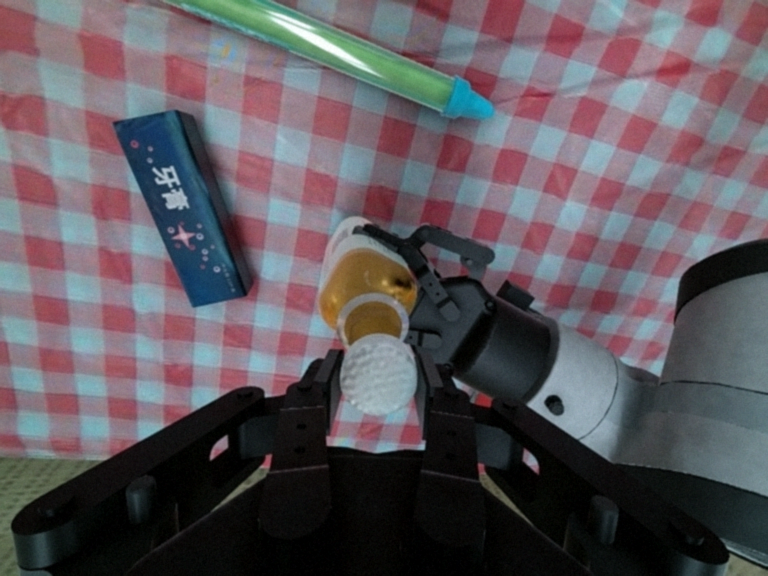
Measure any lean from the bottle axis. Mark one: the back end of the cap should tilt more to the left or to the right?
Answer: right

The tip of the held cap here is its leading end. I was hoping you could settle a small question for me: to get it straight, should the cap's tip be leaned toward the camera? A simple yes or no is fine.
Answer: Yes

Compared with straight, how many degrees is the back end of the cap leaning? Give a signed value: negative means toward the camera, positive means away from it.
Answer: -14.5°

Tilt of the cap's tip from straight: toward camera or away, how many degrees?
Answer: Away, 14.5°

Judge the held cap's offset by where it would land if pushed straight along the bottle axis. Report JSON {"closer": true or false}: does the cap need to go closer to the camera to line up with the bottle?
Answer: {"closer": true}
